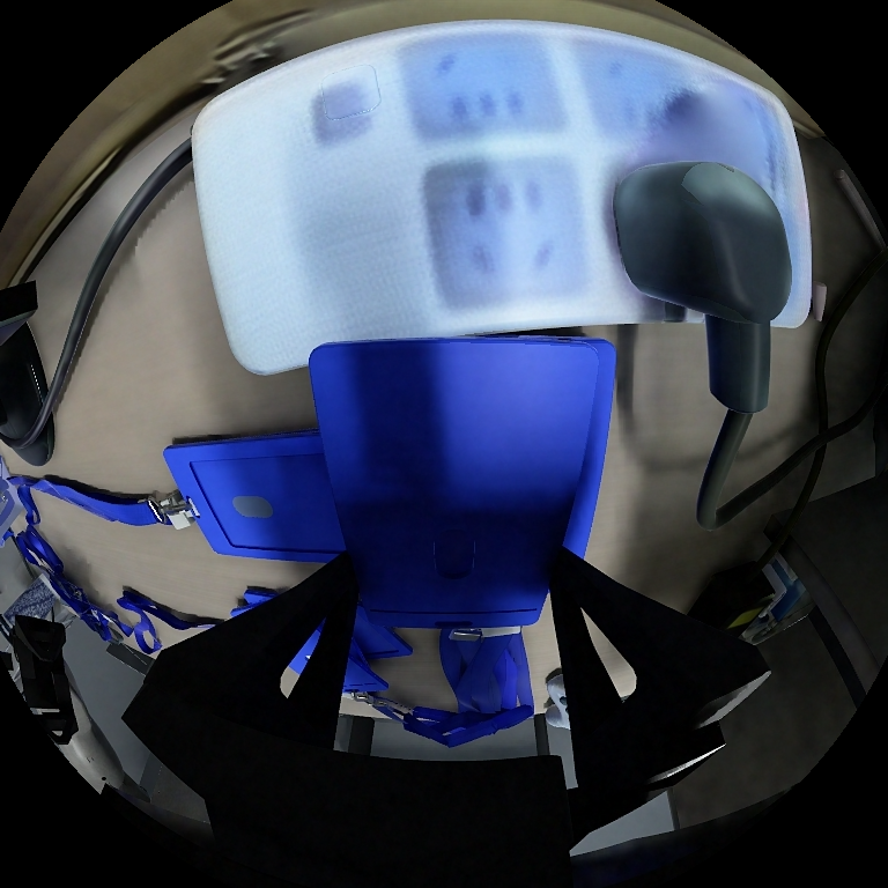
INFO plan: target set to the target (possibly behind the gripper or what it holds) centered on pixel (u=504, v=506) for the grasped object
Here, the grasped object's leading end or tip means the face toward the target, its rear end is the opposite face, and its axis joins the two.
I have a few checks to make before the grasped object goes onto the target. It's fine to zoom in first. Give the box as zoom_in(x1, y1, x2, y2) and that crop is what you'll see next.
zoom_in(190, 150, 730, 690)
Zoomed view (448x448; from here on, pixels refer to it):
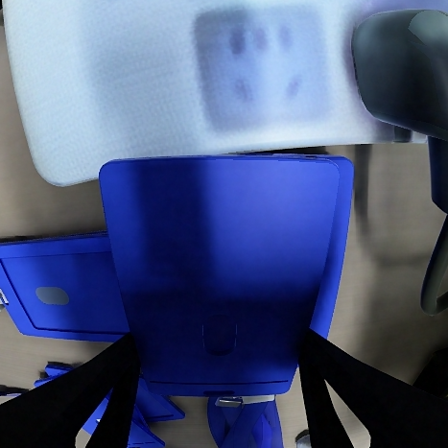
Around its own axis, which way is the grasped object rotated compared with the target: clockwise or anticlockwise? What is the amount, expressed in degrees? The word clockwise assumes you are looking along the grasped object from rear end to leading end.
5° clockwise
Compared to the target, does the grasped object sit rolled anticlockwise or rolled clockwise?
clockwise
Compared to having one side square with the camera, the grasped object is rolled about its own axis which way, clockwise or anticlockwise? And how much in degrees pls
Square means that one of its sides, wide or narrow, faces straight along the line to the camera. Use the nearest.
1° clockwise
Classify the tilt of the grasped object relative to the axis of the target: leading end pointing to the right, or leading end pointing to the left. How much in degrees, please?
1° left
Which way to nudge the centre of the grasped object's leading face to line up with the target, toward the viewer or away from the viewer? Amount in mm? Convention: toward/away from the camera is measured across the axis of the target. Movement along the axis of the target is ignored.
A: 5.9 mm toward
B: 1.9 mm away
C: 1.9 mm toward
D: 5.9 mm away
D
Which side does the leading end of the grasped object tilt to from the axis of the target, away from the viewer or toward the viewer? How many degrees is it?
1° away
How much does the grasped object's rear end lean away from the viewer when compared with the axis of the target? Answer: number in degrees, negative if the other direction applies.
-1
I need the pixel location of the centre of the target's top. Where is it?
x=260, y=295
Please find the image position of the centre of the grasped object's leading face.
x=219, y=309
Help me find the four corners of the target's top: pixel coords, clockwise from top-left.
x=151, y=169, x=356, y=156, x=321, y=365, x=195, y=375
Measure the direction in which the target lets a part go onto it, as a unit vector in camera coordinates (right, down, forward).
[0.03, -0.48, 0.88]
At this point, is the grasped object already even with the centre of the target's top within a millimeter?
no
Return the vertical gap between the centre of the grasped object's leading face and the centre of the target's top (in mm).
12.7
